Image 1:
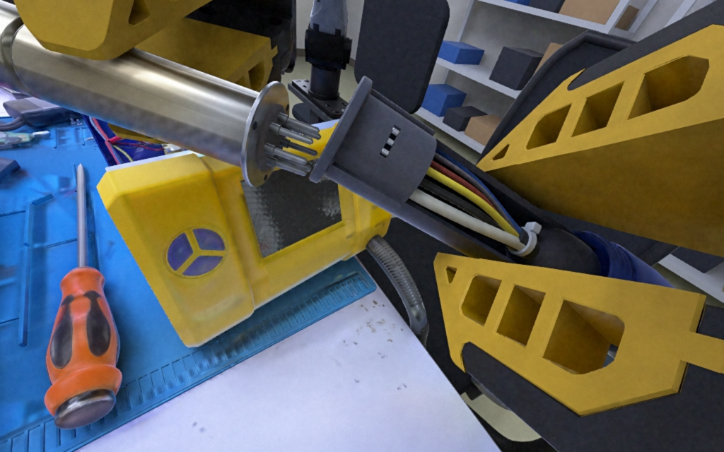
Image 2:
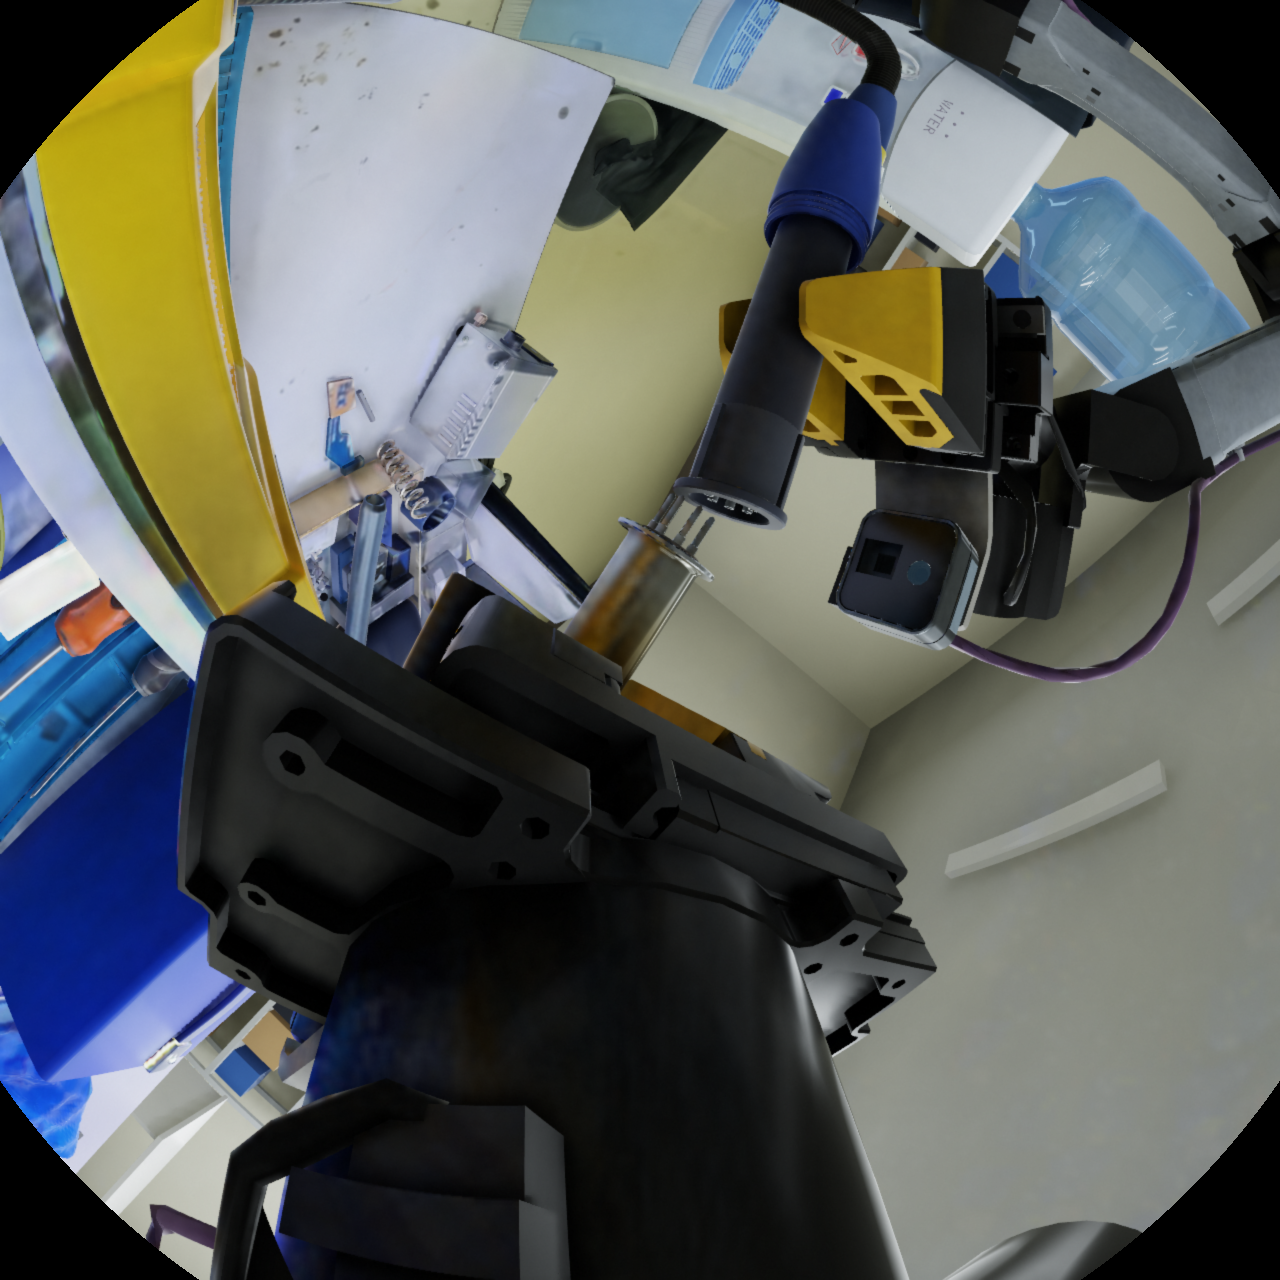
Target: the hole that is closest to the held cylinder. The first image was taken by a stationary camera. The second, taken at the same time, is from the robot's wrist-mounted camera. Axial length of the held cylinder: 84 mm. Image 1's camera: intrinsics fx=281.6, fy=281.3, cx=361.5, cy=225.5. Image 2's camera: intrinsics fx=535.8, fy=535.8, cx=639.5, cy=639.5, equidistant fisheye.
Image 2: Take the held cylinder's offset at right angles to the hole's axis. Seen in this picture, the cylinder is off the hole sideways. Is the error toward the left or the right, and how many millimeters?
Toward the left, 8 mm
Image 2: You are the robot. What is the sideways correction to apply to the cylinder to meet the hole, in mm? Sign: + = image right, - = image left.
+8 mm
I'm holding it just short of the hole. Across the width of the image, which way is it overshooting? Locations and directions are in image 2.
To the left.
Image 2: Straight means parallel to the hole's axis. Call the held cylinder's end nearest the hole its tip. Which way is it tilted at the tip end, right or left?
right
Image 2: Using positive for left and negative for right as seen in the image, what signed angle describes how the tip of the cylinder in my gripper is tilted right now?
-14°
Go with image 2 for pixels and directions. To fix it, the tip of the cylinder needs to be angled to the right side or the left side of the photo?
It needs to be angled to the left side.
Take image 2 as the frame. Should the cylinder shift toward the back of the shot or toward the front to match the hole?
Toward the front
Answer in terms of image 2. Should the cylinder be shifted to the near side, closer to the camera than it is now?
Yes
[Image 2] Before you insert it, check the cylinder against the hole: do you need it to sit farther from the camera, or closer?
Closer
